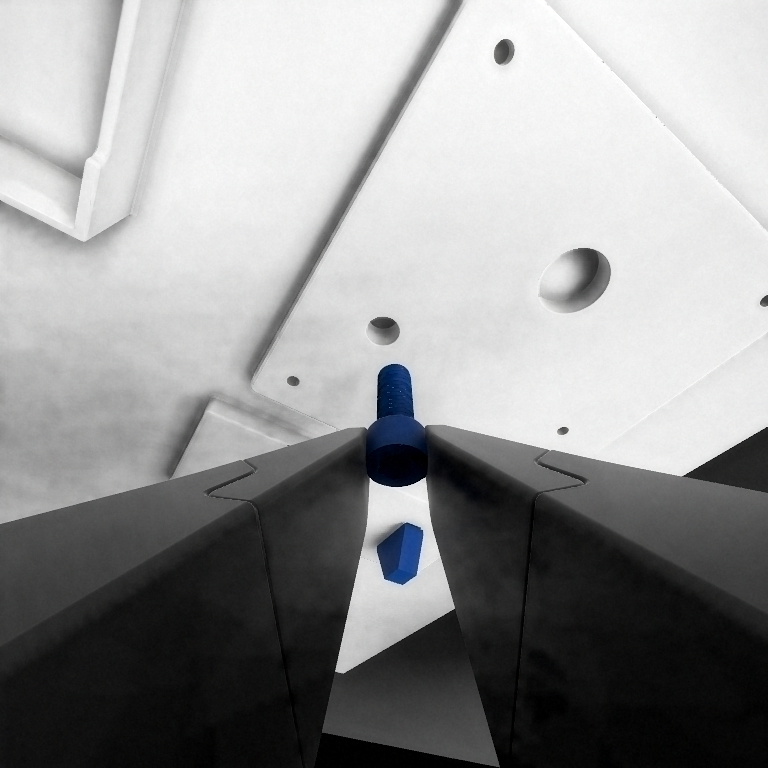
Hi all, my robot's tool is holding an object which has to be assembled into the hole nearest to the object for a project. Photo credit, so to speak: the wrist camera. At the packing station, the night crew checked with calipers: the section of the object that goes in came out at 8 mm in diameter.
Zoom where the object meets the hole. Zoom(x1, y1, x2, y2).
zoom(230, 310, 470, 550)
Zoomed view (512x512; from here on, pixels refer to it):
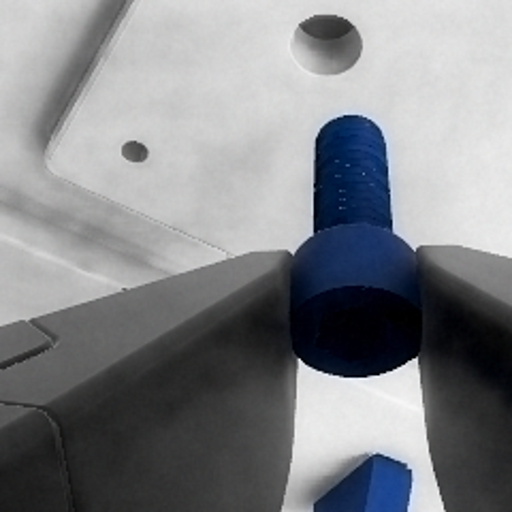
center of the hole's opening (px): [325, 46]
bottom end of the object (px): [350, 143]
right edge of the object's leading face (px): [386, 143]
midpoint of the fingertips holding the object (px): [364, 283]
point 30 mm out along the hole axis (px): [322, 203]
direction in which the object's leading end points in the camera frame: [0.00, -0.62, 0.79]
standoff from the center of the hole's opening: 17.0 mm
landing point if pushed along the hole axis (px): [348, 63]

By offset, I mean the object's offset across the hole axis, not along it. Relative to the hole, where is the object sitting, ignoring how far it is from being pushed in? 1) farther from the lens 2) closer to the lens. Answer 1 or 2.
1

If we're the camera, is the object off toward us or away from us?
away from us

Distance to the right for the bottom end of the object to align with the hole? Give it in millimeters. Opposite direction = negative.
-2.9

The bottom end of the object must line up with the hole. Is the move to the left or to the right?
left
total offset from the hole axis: 3.9 mm
